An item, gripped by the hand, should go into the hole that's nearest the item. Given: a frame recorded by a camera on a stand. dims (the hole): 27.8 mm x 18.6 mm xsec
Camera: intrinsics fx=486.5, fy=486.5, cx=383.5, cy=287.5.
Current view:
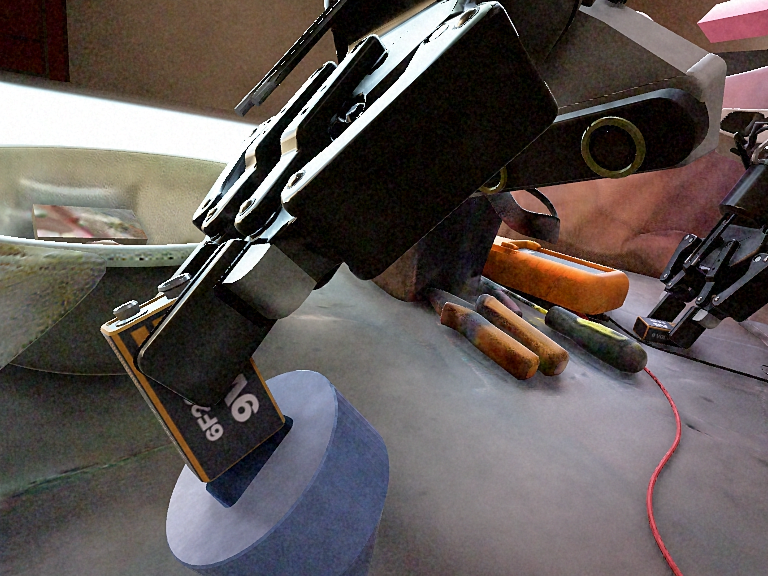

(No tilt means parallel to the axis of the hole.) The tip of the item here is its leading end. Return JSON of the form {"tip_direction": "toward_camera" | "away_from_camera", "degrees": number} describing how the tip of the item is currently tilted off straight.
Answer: {"tip_direction": "toward_camera", "degrees": 2}

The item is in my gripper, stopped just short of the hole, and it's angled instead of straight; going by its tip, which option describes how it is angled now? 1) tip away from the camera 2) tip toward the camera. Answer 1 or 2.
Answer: 2

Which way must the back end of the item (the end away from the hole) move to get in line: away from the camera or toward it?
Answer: Toward it

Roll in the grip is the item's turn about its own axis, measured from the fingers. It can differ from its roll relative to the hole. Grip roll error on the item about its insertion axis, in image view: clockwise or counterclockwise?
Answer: counterclockwise

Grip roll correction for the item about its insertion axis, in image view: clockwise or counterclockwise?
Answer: clockwise

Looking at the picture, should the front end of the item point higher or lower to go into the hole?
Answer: higher

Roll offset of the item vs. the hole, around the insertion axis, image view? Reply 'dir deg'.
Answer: cw 2

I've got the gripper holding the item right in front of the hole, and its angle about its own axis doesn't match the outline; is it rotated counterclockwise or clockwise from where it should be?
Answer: It's rotated 2° clockwise from where it should be.
